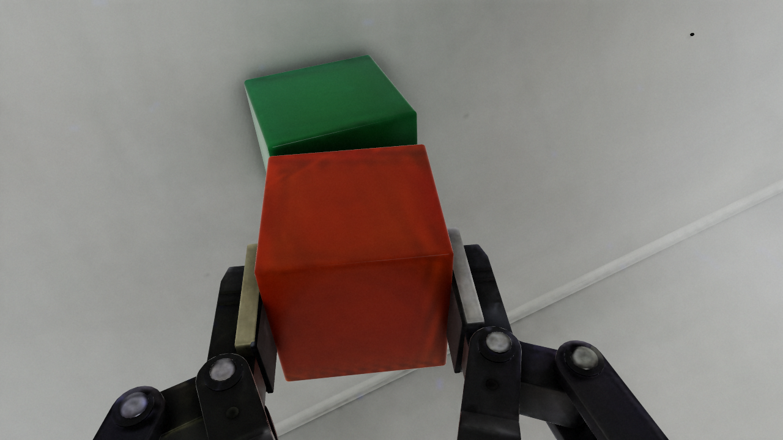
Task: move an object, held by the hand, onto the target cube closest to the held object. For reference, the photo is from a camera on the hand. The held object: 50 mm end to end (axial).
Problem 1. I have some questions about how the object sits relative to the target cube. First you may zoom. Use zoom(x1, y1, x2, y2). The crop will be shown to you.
zoom(160, 40, 470, 350)
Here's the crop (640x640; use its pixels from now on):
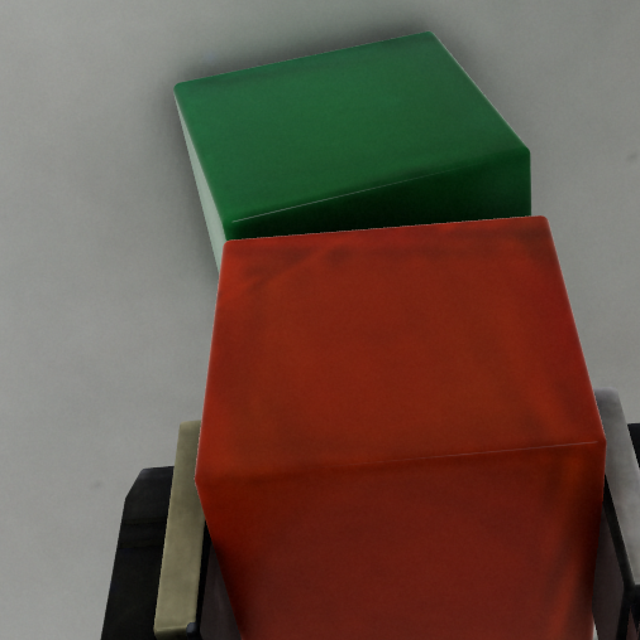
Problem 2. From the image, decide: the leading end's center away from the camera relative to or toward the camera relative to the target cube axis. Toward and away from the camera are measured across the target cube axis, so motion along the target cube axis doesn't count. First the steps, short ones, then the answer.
Leading end at [398, 347], target cube at [398, 307]
Gap along the axis ≈ 7.4 mm
Pushed straight on, it lands at [385, 321]
Its miss has a component of 6.9 px away from the camera
Scale that way ≈ 4.5 px/mm
Offset = 6.9 / 4.5 = 1.5 mm
So: Away
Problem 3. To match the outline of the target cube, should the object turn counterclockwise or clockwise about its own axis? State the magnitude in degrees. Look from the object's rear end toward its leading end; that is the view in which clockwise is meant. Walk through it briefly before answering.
Across its leading end, its midline runs from [248, 360] to [546, 334]
Matched to the target cube, that would run from [249, 362] to [546, 332]
So it's rolled about 1° clockwise
So: Counterclockwise, 1 degree
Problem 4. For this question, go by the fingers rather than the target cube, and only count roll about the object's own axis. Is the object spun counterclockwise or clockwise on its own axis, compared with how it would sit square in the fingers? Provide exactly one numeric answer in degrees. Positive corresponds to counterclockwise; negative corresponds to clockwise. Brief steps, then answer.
Across its leading end, its midline runs from [248, 360] to [546, 334]
Square in the fingers, that would run from [248, 360] to [546, 335]
So it's rolled about 0°
So: 0
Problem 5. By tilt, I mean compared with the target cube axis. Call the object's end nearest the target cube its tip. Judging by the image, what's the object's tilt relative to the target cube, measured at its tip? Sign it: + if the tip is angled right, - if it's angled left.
14°
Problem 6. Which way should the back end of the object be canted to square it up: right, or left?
It should be canted right.
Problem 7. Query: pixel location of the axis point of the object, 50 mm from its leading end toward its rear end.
[416, 589]
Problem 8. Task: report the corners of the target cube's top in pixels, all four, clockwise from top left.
[221, 222], [534, 147], [538, 375], [276, 451]
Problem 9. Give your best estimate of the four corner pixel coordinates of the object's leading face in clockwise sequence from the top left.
[221, 237], [548, 211], [544, 438], [271, 463]
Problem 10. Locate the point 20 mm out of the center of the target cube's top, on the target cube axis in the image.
[436, 380]
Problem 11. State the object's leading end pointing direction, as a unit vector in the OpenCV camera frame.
[-0.10, -0.66, 0.75]
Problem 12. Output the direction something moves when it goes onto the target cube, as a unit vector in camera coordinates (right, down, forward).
[-0.35, -0.61, 0.71]
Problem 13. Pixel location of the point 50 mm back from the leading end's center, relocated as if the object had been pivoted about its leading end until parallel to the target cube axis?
[510, 568]
